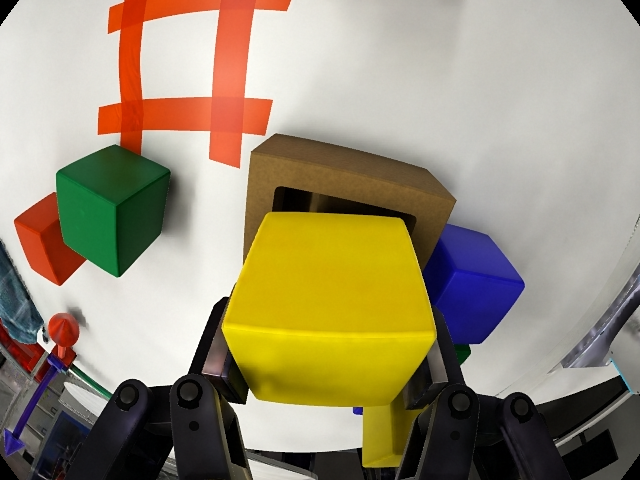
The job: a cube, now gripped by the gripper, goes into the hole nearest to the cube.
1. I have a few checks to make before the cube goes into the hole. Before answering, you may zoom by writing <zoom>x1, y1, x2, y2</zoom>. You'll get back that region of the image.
<zoom>160, 140, 450, 430</zoom>
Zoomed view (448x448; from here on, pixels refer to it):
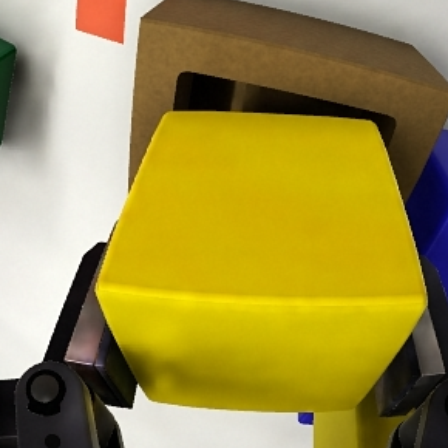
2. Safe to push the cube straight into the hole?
Not yet. Swing the cube's back end 5° towards the camera, pivoting on its leading end. Turn it 10° clockwise, as seen from its back end. Then guide it straight in.
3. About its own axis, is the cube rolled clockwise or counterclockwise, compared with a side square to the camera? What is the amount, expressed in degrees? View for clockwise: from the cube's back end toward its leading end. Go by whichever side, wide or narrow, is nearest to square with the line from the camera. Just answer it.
clockwise, 3°
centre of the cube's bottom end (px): (265, 192)
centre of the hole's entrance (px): (267, 184)
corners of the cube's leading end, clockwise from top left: (162, 106), (378, 116), (341, 255), (179, 248)
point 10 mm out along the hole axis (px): (266, 208)
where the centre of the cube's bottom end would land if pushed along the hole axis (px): (266, 186)
